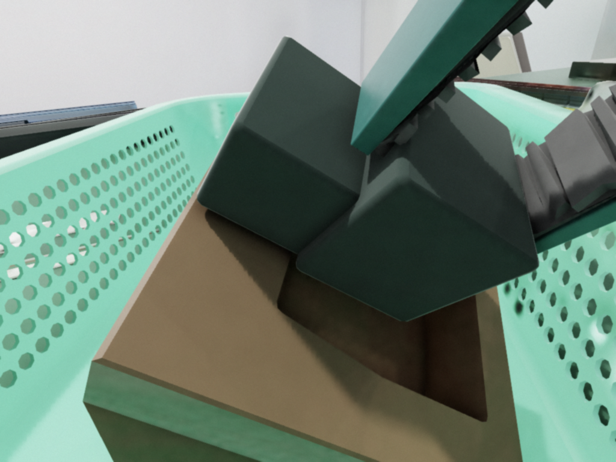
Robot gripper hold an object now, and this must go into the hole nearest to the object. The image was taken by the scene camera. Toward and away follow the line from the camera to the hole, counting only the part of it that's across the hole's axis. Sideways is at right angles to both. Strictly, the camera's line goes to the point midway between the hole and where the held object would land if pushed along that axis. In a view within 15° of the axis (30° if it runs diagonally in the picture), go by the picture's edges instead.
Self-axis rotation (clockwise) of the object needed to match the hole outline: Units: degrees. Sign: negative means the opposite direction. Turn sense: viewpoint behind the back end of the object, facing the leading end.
1
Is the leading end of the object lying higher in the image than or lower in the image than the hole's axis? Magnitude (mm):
Higher, 30.8 mm
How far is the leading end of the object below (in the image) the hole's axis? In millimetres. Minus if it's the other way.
-30.8
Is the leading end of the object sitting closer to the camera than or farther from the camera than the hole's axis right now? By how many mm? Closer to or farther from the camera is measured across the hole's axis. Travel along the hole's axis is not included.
Closer, 2.9 mm
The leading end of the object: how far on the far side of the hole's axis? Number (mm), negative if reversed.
-2.9
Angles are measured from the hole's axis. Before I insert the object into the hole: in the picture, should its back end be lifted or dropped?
Lifted
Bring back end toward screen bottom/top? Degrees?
Toward screen top, 2°
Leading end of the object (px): (322, 207)
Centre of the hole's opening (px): (395, 293)
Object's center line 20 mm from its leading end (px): (367, 165)
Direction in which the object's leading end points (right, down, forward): [-0.50, 0.46, 0.74]
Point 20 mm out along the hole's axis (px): (450, 262)
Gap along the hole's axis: 1.3 mm
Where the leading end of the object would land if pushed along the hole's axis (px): (320, 210)
